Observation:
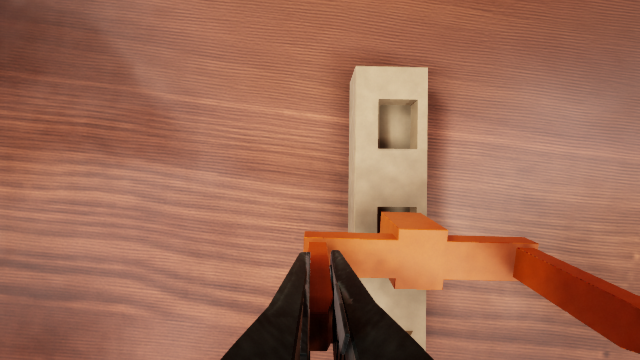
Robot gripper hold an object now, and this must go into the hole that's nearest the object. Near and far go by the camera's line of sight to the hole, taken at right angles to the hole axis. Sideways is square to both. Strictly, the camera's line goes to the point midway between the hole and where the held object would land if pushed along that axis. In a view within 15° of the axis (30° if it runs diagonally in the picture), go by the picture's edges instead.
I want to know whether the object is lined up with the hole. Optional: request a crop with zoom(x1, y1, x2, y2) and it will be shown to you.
zoom(340, 130, 560, 350)
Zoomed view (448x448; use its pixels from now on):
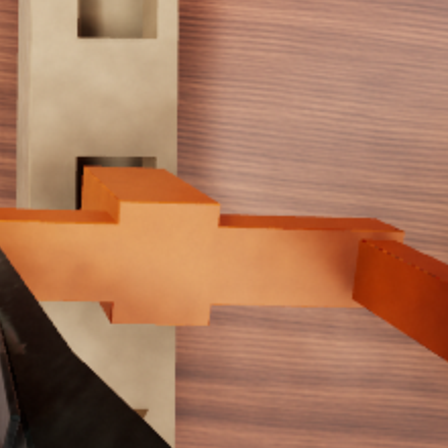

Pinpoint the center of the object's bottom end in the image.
(120, 217)

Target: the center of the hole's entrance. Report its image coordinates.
(116, 207)

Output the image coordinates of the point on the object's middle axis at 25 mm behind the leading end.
(155, 254)

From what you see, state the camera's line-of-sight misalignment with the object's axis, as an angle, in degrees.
26

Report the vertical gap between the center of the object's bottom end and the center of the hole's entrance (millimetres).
6.8

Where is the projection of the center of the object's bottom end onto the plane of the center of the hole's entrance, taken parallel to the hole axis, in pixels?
(112, 212)

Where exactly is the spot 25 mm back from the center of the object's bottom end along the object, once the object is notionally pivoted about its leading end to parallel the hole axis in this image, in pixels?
(156, 239)

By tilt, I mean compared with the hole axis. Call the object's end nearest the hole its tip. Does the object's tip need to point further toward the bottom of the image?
Yes

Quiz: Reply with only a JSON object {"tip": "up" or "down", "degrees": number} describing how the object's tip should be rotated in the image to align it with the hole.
{"tip": "down", "degrees": 7}
